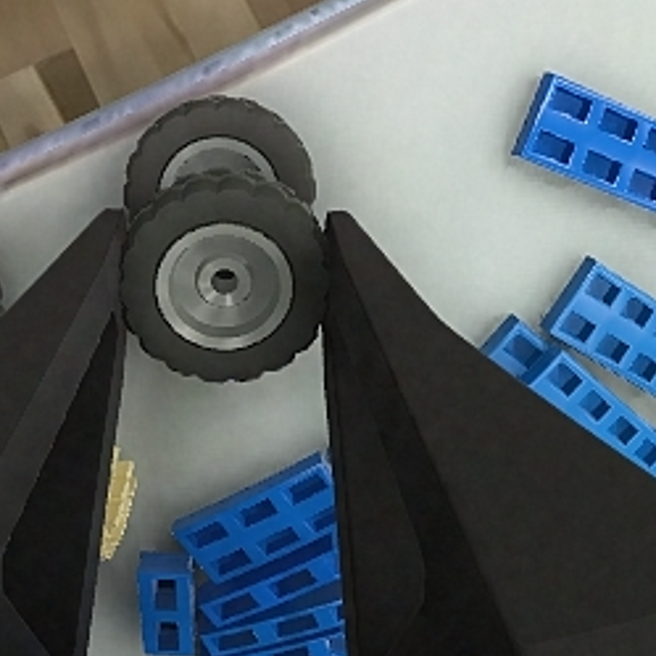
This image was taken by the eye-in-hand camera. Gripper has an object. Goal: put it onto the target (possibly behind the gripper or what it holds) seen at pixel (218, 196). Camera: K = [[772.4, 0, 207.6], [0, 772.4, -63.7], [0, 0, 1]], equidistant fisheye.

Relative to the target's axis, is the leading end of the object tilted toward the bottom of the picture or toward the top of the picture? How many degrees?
1° up

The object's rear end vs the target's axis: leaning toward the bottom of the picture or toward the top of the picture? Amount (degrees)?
1° down

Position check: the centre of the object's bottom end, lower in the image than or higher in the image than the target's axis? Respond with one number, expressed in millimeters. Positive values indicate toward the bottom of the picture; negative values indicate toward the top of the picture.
9.7

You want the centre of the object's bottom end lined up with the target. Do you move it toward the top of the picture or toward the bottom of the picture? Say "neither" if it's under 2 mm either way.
up
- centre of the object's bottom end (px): (226, 261)
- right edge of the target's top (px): (314, 195)
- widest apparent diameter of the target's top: 189 px
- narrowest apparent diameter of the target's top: 182 px
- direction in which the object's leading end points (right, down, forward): [0.04, 0.14, 0.99]

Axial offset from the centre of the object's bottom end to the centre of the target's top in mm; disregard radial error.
Can't tell exactly when looking along the axis: about 0 to 11 mm. A look from the side would help.
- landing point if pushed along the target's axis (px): (226, 257)
